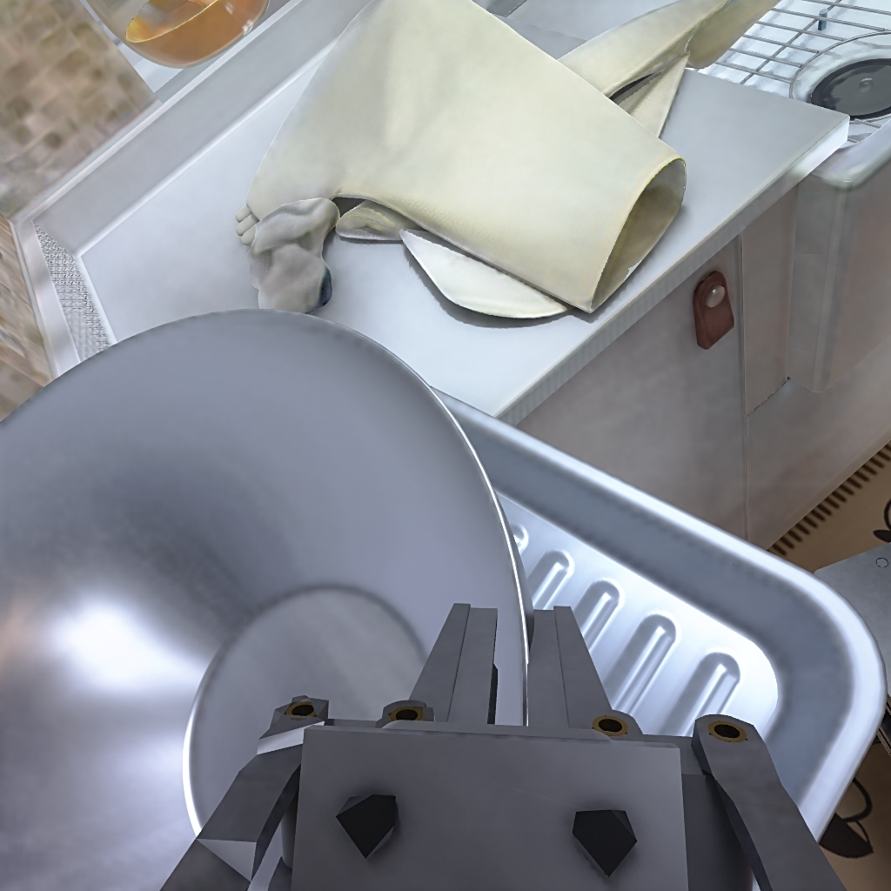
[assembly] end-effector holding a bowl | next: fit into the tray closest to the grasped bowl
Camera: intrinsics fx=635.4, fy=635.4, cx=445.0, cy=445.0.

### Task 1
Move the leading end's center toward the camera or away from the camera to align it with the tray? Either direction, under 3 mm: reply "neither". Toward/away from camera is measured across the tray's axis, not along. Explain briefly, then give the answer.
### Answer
Leading end at x=307, y=725, tray at x=373, y=681
Gap along the axis ≈ 9.8 mm
Pushed straight in, it lands at x=319, y=728
Its miss has a component of 36.1 px away from the camera
Scale that way ≈ 1.78 px/mm
Offset = 36.1 / 1.78 = 20.3 mm
Final answer: toward

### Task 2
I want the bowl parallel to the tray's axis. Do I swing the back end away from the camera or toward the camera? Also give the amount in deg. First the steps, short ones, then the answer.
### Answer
Leading end at x=307, y=725
50 mm back along its center line: x=239, y=715
If it were straight, that would be at x=239, y=708
The difference has a component of 2.6 px toward the camera
At about 1.93 px/mm, that's 2.6 / 1.93 = 1.3 mm
Its back end leans asin(1.3 / 50) = 1° that way, so its leading end points away from the camera
Final answer: away, 1°

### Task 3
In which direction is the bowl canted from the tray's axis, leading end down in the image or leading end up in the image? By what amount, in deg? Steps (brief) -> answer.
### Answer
Leading end at x=307, y=725
50 mm back along its center line: x=239, y=715
If it were straight, that would be at x=239, y=708
The difference has a component of 6.9 px down in the image
At about 2.79 px/mm, that's 6.9 / 2.79 = 2.5 mm
Its back end leans asin(2.5 / 50) = 3° that way, so its leading end points up in the image
Final answer: up, 3°

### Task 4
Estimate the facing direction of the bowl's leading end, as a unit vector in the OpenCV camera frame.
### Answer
[0.37, 0.44, 0.82]
